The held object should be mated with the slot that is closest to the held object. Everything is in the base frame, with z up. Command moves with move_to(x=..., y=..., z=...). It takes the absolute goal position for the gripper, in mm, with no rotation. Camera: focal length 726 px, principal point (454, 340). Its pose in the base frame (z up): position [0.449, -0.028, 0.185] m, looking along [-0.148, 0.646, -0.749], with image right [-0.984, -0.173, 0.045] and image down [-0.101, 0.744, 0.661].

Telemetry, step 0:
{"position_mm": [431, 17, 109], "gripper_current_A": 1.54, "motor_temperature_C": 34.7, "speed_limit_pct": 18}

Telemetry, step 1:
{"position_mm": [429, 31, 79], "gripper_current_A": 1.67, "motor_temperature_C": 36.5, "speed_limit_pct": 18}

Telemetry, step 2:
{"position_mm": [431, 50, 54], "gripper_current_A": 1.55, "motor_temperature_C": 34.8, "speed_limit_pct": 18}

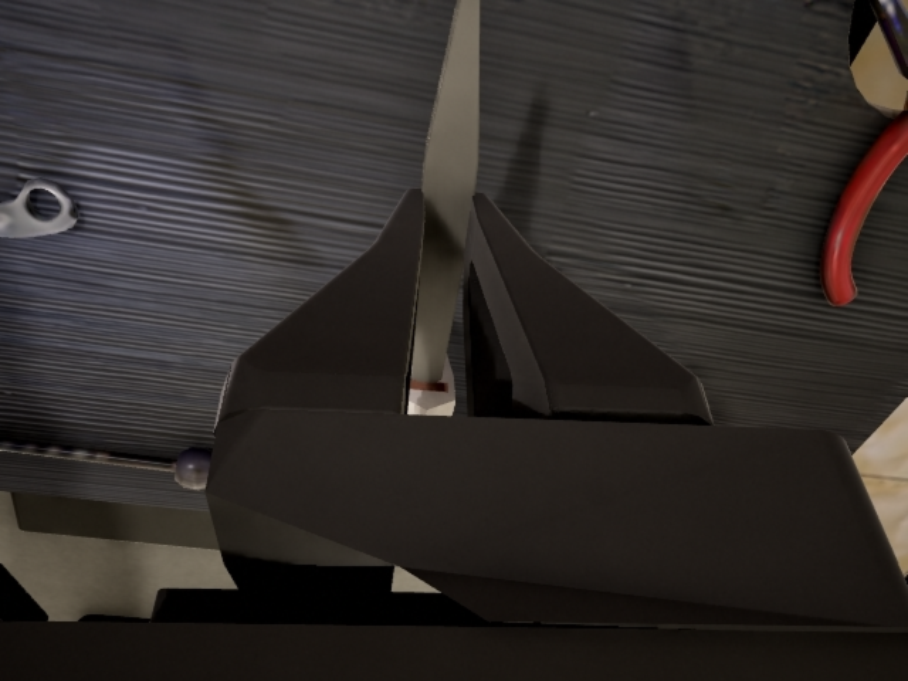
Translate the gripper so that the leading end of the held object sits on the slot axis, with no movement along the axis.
move_to(x=431, y=50, z=56)
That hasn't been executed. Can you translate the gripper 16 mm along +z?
move_to(x=431, y=50, z=70)
